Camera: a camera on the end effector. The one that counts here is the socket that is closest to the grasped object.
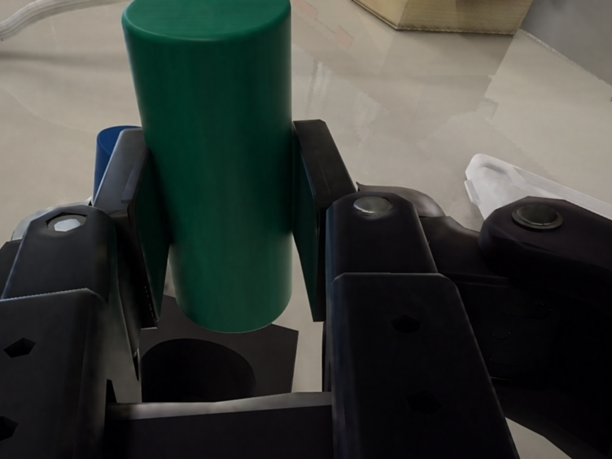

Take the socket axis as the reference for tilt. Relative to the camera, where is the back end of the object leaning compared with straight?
Toward the camera

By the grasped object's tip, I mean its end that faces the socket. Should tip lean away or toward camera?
toward

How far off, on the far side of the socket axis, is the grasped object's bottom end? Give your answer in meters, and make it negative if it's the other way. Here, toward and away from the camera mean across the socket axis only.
+0.003

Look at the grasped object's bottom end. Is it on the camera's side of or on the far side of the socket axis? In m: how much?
Far side, 0.003 m
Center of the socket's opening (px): (197, 384)
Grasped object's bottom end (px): (235, 289)
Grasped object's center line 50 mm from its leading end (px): (214, 82)
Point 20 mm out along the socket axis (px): (210, 333)
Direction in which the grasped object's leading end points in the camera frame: [0.04, 0.74, 0.67]
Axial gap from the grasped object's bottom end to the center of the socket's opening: 0.033 m
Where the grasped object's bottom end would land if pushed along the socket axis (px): (210, 379)
